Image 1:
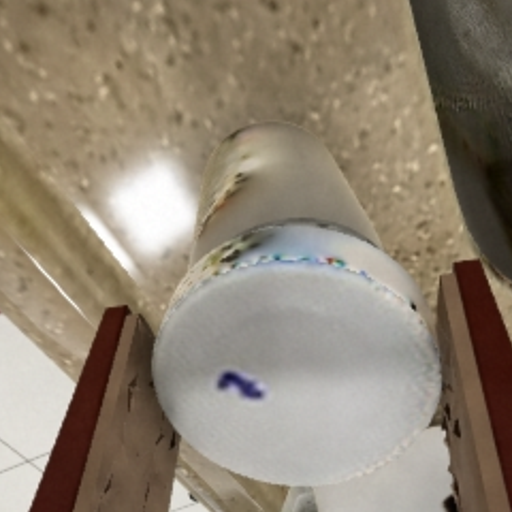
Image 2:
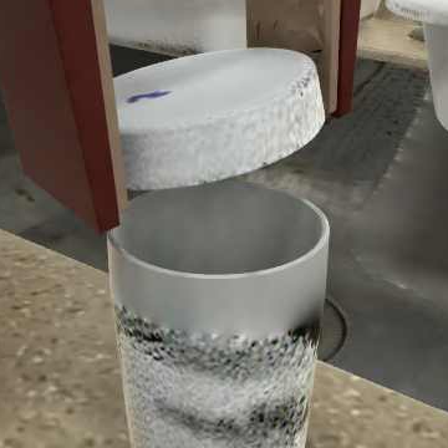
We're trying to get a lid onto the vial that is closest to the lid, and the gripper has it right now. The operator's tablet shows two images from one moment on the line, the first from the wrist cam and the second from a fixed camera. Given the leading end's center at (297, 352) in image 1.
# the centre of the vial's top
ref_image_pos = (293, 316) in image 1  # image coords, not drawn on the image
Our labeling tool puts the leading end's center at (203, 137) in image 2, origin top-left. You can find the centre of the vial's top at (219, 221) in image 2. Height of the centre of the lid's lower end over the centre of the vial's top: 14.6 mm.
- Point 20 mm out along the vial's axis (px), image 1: (308, 393)
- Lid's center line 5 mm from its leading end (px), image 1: (296, 371)
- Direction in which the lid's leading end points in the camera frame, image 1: [0.08, -0.62, 0.78]
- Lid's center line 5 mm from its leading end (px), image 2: (197, 110)
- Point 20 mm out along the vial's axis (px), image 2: (219, 113)
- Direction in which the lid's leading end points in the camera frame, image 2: [0.17, 0.92, 0.35]
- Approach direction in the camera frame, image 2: [-0.03, 0.94, 0.35]
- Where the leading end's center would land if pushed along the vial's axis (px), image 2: (203, 214)
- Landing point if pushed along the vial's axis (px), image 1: (288, 298)
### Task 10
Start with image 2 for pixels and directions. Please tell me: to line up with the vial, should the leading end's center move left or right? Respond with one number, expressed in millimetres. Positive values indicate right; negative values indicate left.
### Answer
2.8
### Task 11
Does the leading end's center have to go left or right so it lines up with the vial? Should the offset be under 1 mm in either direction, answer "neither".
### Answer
Right
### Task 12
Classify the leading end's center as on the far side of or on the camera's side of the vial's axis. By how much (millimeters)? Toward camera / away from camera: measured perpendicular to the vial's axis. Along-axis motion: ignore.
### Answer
Far side, 3.1 mm
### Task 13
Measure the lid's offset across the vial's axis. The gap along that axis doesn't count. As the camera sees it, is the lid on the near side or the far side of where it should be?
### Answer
the far side
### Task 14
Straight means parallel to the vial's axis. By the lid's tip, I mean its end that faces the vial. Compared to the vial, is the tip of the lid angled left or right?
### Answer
Right.
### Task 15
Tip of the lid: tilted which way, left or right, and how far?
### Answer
12° to the right
